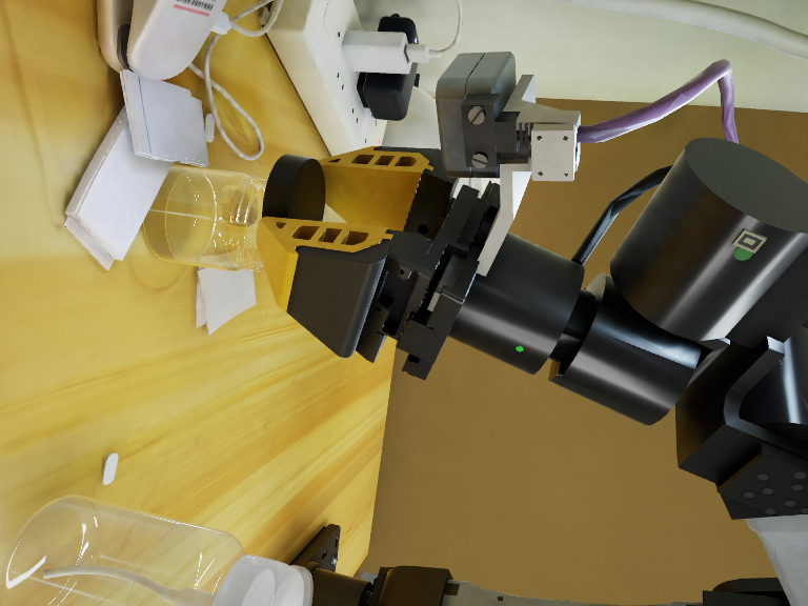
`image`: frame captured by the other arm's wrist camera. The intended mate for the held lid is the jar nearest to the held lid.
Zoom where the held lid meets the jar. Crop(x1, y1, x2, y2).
crop(150, 40, 400, 290)
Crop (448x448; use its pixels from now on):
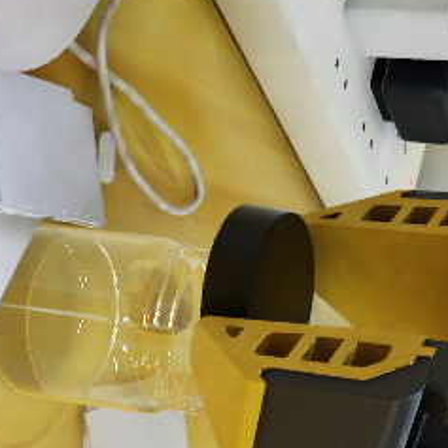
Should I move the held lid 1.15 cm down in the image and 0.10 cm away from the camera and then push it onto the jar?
No. Swing the held lid's back end 3 degrees up in the image, pivoting on its leading end. Then make that move, and guide it straight on.
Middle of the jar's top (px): (207, 333)
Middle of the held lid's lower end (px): (236, 294)
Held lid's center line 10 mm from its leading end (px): (270, 301)
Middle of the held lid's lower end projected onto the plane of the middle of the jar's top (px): (210, 291)
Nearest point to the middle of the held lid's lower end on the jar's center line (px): (233, 336)
